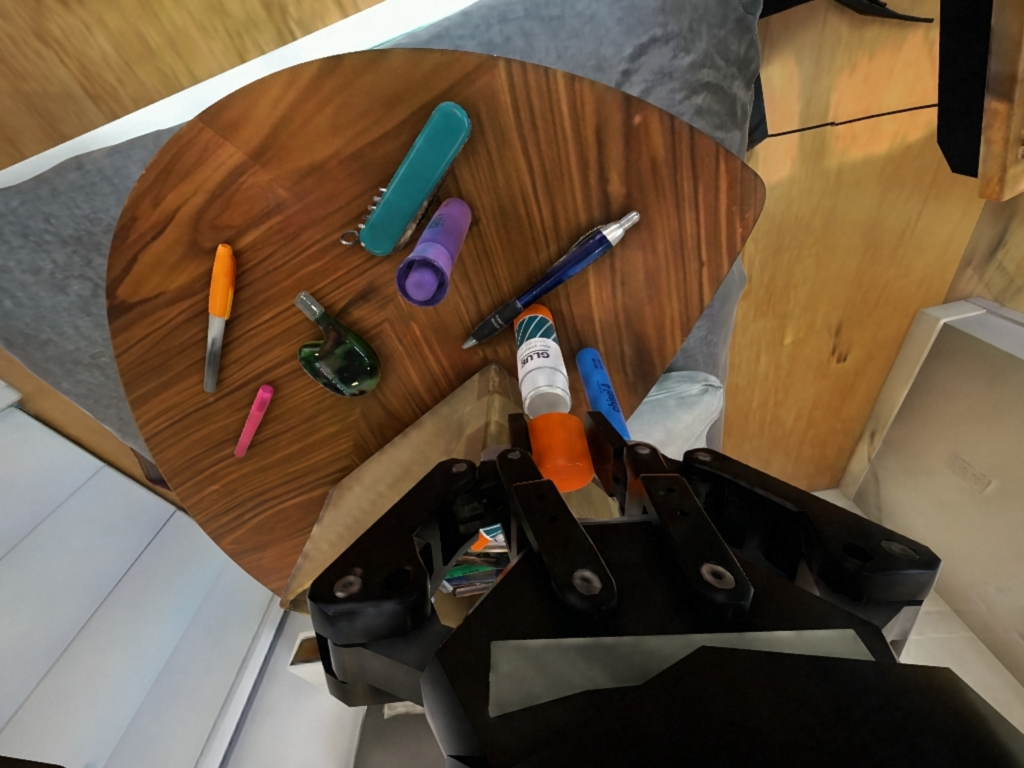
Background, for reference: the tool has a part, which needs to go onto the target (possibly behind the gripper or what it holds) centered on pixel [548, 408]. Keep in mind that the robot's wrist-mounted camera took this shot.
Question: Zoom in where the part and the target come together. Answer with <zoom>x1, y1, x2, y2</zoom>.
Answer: <zoom>470, 350, 610, 490</zoom>
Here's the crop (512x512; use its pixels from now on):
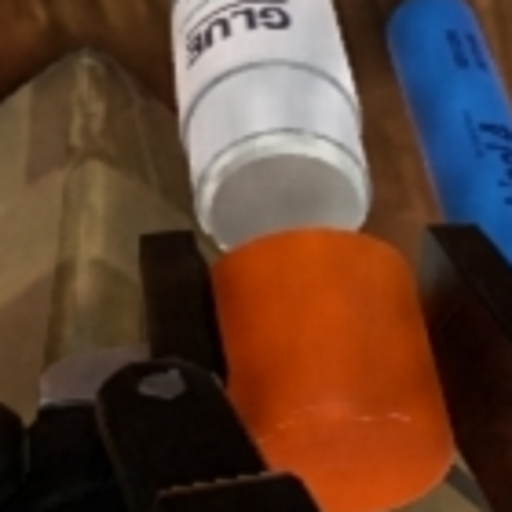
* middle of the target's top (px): (286, 212)
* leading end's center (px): (302, 291)
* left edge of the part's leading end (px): (194, 307)
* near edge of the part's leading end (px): (292, 226)
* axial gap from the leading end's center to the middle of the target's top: 17.4 mm
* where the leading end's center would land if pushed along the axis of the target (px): (288, 204)
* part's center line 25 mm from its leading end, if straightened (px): (327, 445)

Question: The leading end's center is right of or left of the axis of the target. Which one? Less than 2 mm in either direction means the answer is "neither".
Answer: neither

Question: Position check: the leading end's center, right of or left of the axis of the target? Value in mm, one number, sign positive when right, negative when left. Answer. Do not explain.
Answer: 0.5

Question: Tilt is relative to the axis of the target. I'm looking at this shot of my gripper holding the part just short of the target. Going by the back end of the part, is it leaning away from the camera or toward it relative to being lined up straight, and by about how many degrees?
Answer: Away from the camera, 12.5°

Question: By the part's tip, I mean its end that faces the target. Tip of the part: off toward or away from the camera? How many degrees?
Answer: Toward, 12.5°

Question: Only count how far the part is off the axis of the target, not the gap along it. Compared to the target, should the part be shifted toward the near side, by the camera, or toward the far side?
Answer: Toward the far side, 1.5 mm.

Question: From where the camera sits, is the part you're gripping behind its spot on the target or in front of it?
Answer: In front
